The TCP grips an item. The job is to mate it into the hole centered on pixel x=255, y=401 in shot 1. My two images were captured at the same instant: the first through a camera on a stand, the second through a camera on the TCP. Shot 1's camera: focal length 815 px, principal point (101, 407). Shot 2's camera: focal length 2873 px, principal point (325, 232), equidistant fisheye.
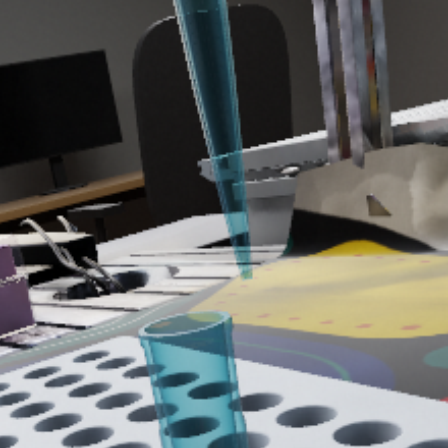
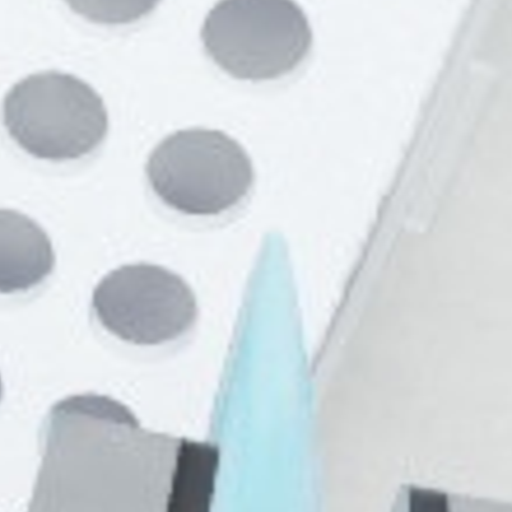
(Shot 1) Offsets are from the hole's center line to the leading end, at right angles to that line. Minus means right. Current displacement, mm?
-1.5 mm
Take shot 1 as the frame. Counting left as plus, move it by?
1.5 mm
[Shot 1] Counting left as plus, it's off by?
-1.5 mm
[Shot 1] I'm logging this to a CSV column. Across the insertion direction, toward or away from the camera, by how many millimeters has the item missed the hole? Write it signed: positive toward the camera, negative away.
-5.5
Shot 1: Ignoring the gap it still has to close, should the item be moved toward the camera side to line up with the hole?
Yes
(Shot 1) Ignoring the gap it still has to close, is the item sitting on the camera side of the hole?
No
